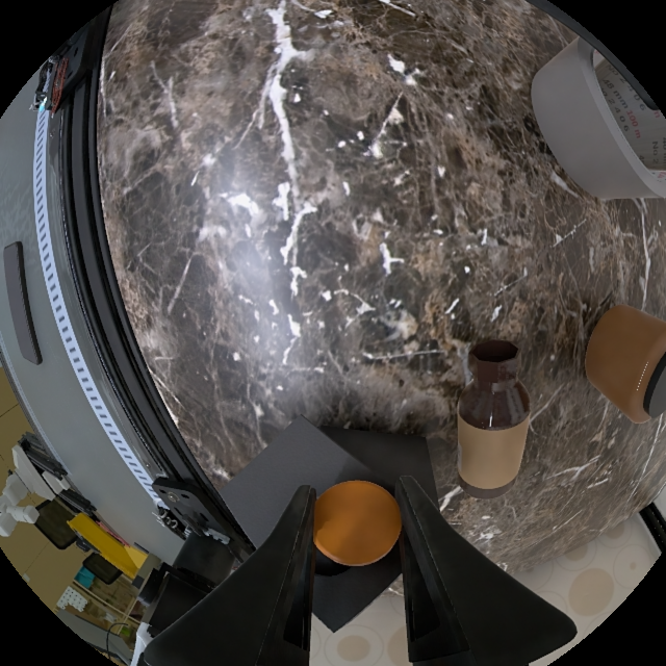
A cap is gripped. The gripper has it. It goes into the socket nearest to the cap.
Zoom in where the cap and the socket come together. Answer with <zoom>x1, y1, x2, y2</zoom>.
<zoom>230, 390, 500, 660</zoom>
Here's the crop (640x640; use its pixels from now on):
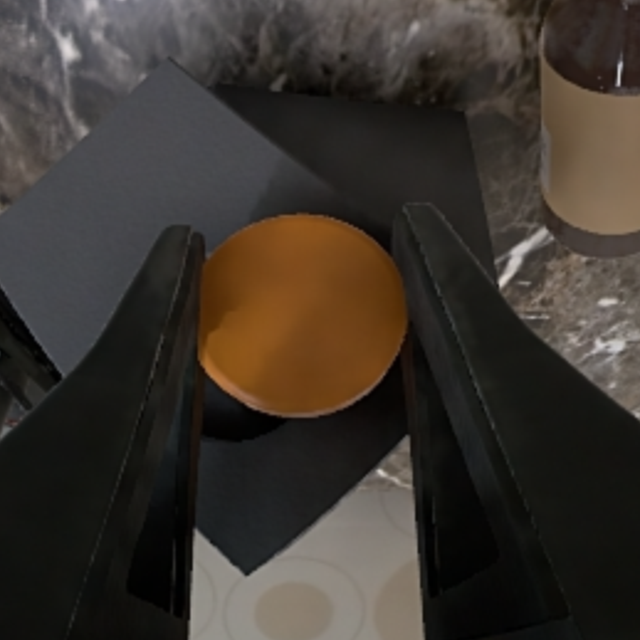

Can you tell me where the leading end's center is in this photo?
(300, 325)

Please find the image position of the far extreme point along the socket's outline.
(133, 310)

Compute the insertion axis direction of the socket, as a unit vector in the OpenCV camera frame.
[0.31, 0.71, 0.63]

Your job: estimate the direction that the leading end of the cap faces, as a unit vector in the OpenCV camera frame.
[0.11, 0.79, 0.61]

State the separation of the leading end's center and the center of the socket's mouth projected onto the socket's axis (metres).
0.004 m

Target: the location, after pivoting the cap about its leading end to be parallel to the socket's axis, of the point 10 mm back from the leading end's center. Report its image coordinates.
(285, 318)

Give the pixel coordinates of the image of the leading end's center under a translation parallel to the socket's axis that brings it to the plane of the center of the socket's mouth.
(305, 327)

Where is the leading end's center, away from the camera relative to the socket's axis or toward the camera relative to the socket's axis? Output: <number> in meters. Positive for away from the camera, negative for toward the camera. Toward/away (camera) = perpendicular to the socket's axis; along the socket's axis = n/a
-0.013

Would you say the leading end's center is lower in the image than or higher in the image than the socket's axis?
higher

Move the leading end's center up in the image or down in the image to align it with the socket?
down

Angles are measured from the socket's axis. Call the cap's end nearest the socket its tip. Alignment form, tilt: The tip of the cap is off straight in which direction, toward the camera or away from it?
The tip is off straight by 8.9° away from the camera.
